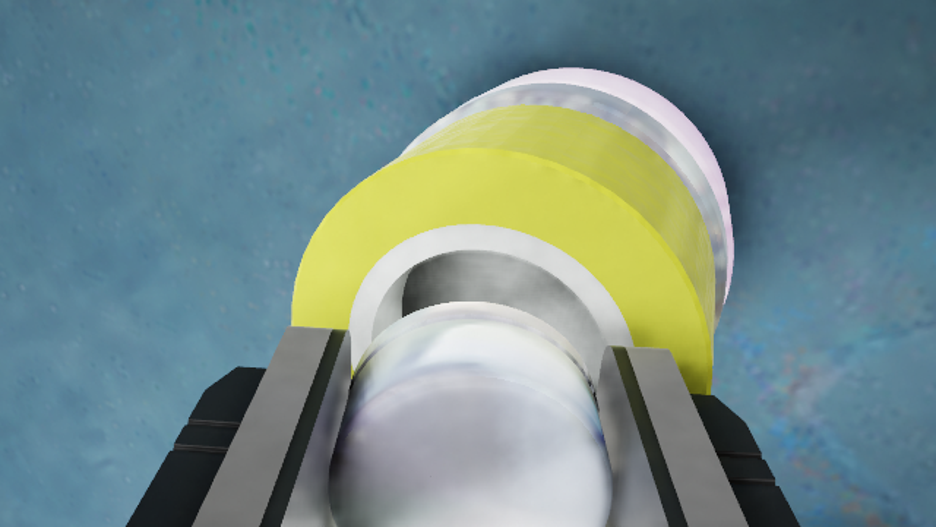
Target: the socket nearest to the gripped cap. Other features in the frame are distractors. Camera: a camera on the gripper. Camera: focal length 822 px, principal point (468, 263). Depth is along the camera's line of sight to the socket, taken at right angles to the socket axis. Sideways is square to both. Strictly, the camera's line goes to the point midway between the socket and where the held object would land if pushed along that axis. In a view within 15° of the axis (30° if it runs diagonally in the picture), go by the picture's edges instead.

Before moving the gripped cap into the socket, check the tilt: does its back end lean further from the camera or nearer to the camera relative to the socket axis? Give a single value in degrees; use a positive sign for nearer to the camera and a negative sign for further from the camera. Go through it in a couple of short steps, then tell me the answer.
Leading end at (472, 404)
10 mm back along its center line: (470, 450)
If it were straight, that would be at (448, 449)
The difference has a component of 8.2 px nearer to the camera
At about 7.1 px/mm, that's 8.2 / 7.1 = 1.2 mm
Its back end leans asin(1.2 / 10) = 7° that way, so its leading end points further from the camera
Final answer: 7

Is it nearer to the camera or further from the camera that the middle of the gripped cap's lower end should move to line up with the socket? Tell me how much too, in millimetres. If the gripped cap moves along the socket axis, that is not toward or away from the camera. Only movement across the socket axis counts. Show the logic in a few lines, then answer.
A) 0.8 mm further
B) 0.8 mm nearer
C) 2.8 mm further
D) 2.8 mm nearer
Leading end at (472, 404), socket at (486, 362)
Gap along the axis ≈ 5.8 mm
Pushed straight in, it lands at (484, 382)
Its miss has a component of 18.2 px further from the camera
Scale that way ≈ 6.52 px/mm
Offset = 18.2 / 6.52 = 2.8 mm
Final answer: D

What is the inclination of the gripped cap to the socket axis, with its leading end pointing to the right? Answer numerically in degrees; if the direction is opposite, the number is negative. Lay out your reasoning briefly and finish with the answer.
Leading end at (472, 404)
10 mm back along its center line: (470, 450)
If it were straight, that would be at (448, 449)
The difference has a component of 20.8 px to the right
At about 8.82 px/mm, that's 20.8 / 8.82 = 2.4 mm
Its back end leans asin(2.4 / 10) = 14° that way, so its leading end points to the left
Final answer: -14

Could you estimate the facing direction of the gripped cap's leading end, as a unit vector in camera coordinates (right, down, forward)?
[0.02, -0.36, 0.93]

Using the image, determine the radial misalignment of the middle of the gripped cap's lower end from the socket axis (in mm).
3.0
